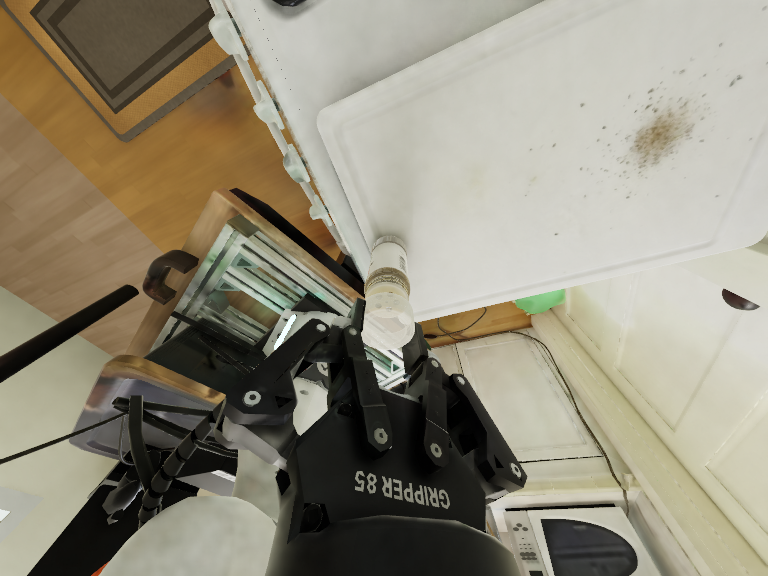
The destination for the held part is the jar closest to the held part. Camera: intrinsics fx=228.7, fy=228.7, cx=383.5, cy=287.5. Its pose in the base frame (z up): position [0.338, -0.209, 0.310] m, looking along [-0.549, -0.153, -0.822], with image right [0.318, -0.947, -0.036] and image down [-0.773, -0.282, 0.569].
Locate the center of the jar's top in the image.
(386, 302)

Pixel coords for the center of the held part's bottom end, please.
(385, 314)

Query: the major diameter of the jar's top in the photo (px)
44 px

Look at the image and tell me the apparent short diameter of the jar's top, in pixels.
35 px

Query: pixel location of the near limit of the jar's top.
(387, 283)

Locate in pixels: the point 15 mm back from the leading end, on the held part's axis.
(385, 327)

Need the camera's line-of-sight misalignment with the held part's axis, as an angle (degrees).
41 degrees

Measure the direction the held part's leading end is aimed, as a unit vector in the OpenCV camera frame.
[0.03, -0.56, 0.83]

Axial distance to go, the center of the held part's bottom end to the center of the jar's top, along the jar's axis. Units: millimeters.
22.6 mm

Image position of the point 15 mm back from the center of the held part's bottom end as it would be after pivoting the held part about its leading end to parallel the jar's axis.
(385, 327)

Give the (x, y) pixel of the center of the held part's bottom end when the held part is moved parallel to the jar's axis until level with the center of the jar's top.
(386, 297)

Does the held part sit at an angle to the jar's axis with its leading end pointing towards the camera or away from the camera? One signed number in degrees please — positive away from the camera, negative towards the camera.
1

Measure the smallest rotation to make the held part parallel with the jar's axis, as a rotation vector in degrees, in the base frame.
[0, -1, 0]

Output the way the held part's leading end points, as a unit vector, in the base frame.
[-0.01, 0.00, -1.00]

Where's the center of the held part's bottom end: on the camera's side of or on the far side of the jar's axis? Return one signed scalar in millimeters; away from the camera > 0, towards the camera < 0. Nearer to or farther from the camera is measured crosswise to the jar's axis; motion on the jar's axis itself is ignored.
-5.1

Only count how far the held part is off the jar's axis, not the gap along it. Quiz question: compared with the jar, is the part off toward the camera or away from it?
Toward it

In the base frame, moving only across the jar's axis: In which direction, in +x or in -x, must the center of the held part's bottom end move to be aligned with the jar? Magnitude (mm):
-x, 4.8 mm

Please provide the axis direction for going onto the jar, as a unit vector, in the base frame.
[0.00, 0.00, -1.00]

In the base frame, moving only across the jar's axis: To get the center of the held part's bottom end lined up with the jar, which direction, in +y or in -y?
-y
